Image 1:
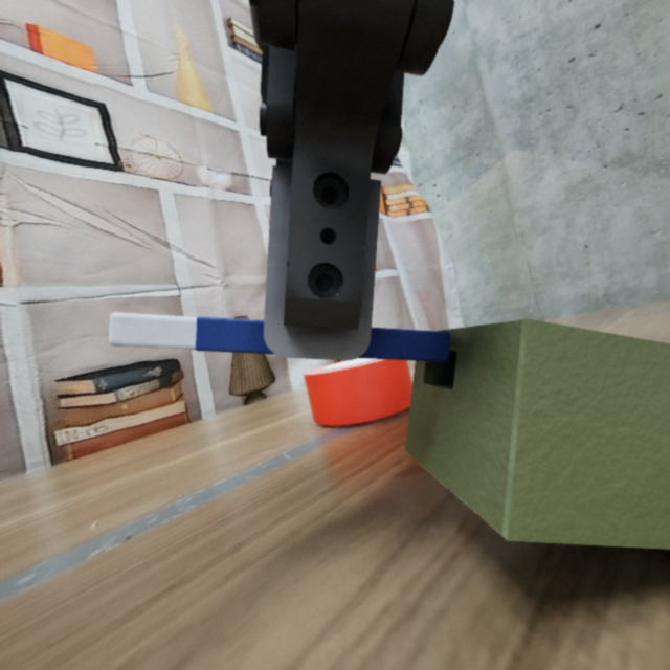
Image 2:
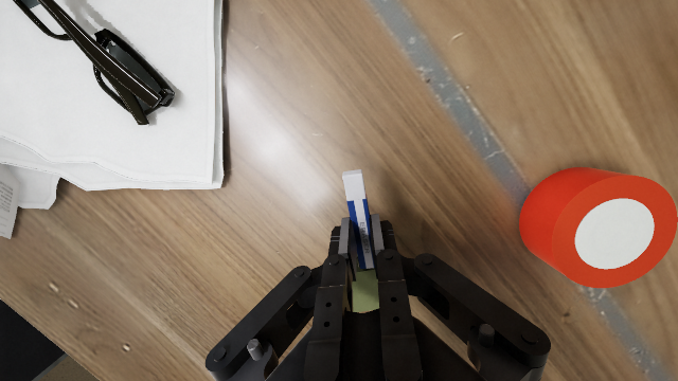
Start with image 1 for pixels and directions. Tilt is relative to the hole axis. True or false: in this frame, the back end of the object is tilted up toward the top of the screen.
False
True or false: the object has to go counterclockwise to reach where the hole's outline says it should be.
True.
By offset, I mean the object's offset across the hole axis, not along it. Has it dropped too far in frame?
No
